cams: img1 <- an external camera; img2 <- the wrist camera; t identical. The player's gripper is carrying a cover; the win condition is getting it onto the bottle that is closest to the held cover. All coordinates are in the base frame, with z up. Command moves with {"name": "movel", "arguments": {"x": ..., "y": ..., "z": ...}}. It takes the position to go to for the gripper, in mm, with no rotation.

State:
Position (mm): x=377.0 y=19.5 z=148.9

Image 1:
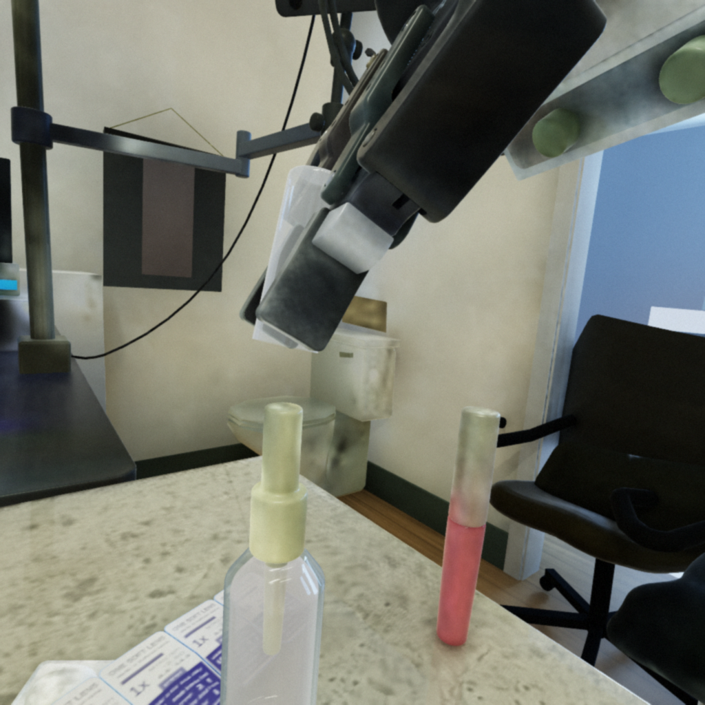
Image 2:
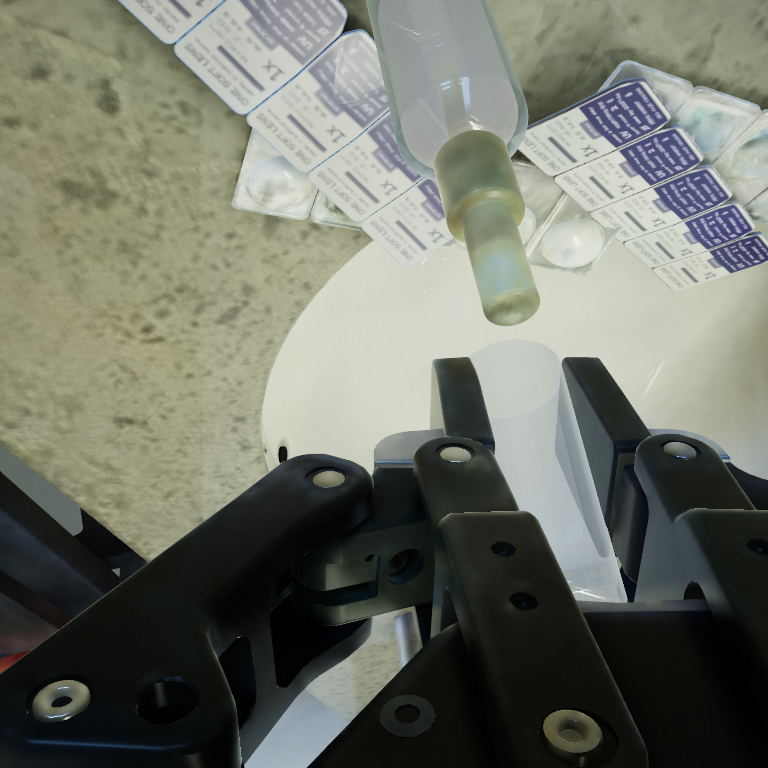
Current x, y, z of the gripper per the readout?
x=377.0 y=19.5 z=148.9
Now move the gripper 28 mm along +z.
{"name": "movel", "arguments": {"x": 377.0, "y": 19.5, "z": 176.9}}
